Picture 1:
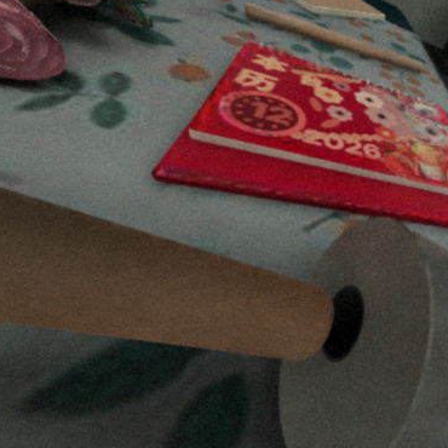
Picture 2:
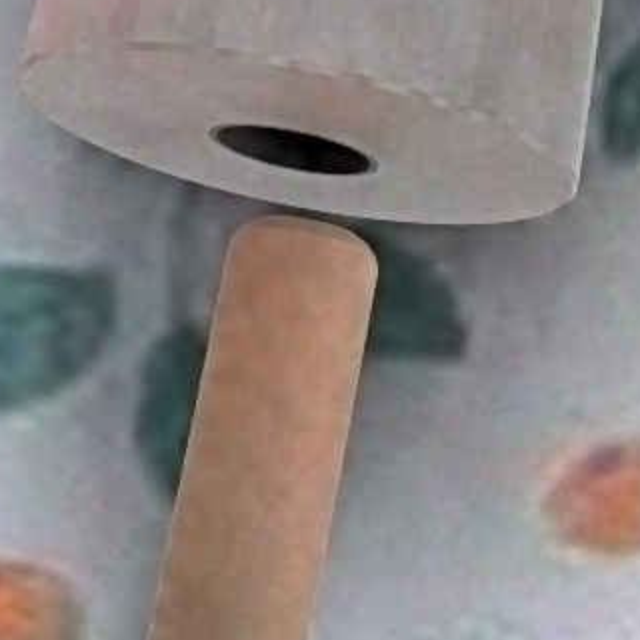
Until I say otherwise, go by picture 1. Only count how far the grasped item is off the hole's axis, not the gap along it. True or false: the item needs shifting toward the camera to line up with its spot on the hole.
False
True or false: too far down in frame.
True
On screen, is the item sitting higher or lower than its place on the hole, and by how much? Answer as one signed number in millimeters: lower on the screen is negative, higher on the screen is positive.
-1.6 mm
